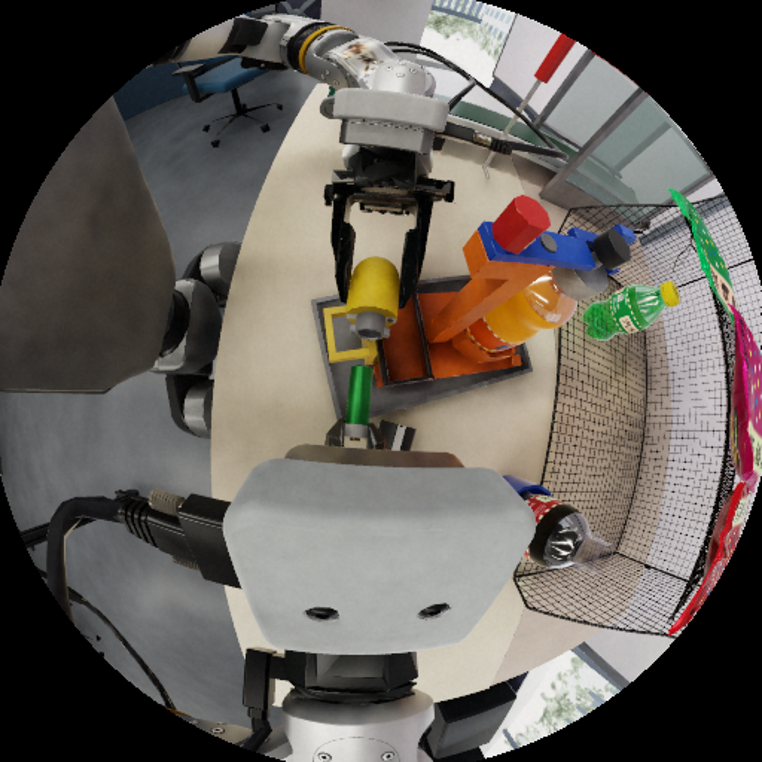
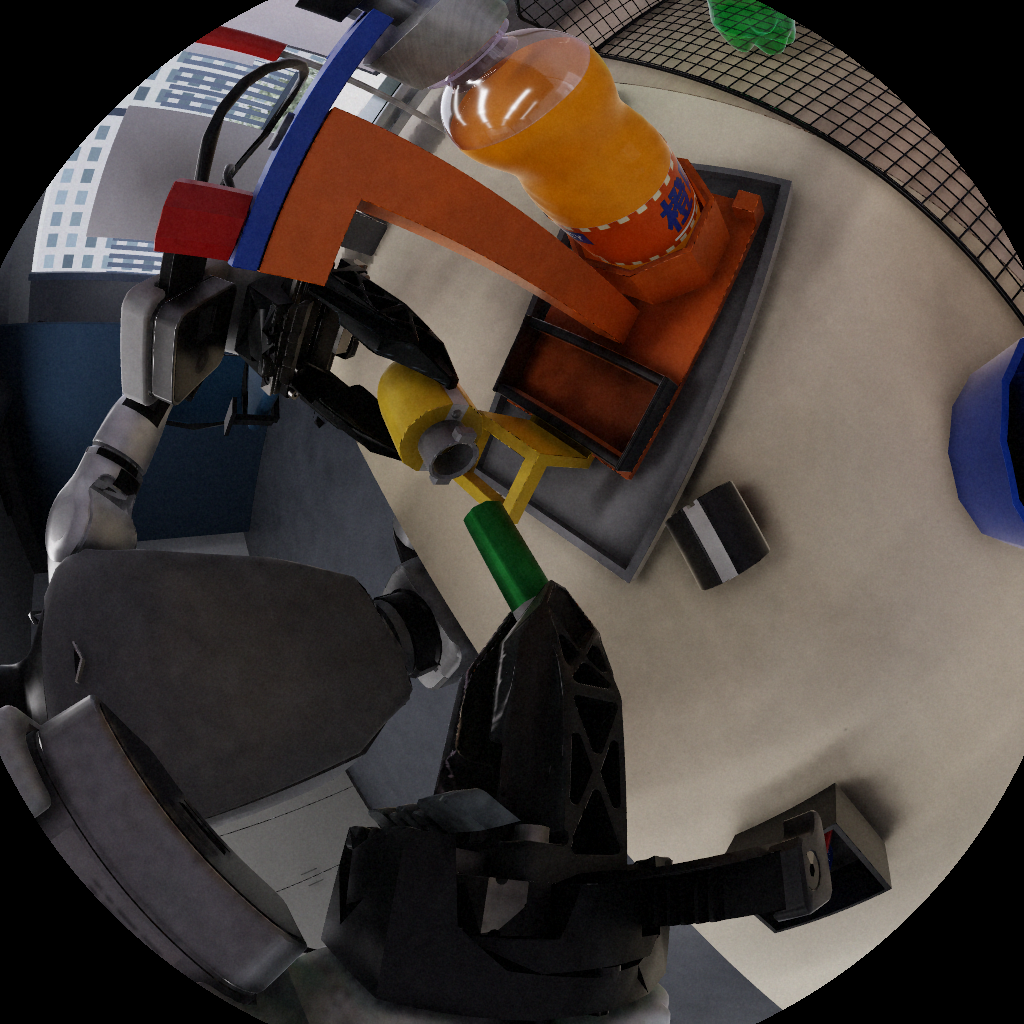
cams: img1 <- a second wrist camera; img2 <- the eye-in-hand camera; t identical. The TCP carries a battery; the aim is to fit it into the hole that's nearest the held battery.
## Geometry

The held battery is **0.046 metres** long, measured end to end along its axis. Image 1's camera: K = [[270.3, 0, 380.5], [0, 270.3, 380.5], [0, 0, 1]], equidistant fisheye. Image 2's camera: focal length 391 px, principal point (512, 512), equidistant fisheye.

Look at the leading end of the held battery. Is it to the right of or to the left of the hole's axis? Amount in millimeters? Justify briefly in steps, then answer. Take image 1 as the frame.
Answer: Leading end at (362, 368), hole at (369, 334)
Gap along the axis ≈ 22.3 mm
Pushed straight in, it lands at (365, 335)
Its miss has a component of 3.5 px to the left
Scale that way ≈ 1.53 px/mm
Offset = 3.5 / 1.53 = 2.3 mm
Answer: 2.3 mm left

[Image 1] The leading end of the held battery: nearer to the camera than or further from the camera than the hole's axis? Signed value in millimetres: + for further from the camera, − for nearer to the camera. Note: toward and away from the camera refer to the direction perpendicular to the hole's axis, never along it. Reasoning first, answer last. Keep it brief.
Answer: Image 1: leading end at (362, 368), hole at (369, 334)
Image 2: leading end at (482, 512), hole at (454, 461)
Let g be the gap along the axis, d the offset away from image 1's camera, and s the offset to the right in image 1
s ≈ -2.3 mm
In image 1 it looks 21.5 mm out along the axis: 0.93 g + 0.37 d = 21.5
In image 2 it looks -0.3 mm across the axis (right is positive): 0.68 d + 0.73 s = -0.3
Solving: g = 22.3 mm, d = 2.0 mm
Answer: +2.0
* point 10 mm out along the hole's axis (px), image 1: (367, 349)
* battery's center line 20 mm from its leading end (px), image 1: (358, 399)
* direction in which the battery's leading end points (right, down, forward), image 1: [0.09, -0.97, 0.21]
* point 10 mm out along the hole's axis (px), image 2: (465, 481)
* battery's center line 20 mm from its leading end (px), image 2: (509, 560)
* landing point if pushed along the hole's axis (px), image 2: (456, 466)

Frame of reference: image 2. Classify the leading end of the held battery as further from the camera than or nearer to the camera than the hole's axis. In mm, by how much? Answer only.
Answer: 3.1 mm further

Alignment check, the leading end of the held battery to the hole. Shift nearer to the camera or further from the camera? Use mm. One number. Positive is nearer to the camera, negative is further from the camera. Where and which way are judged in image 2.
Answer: +3.1
